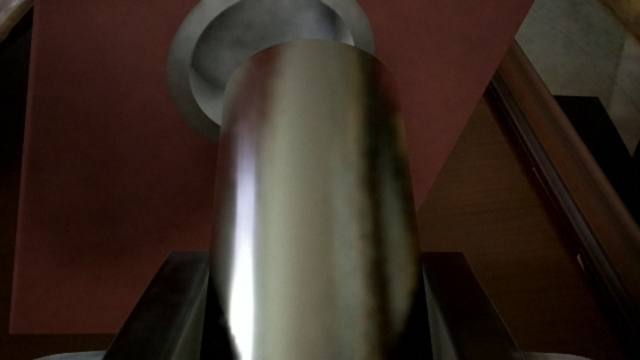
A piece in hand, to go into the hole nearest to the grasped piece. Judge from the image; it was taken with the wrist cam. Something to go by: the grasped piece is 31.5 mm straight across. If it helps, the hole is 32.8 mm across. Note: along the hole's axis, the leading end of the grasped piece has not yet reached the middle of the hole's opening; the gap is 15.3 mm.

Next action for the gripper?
Tilt the piece's back end 15° right and 5° to the near side, pivoting on its leading end. Move the piece 4 mm left. Then guide it straight in.
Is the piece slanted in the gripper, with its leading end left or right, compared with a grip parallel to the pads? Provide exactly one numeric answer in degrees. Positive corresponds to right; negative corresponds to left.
-1
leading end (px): (312, 107)
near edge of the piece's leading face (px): (285, 41)
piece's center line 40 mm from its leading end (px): (315, 310)
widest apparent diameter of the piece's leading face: 177 px
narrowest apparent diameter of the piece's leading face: 124 px
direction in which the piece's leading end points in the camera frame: [-0.02, -0.79, 0.62]
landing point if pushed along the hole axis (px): (293, 62)
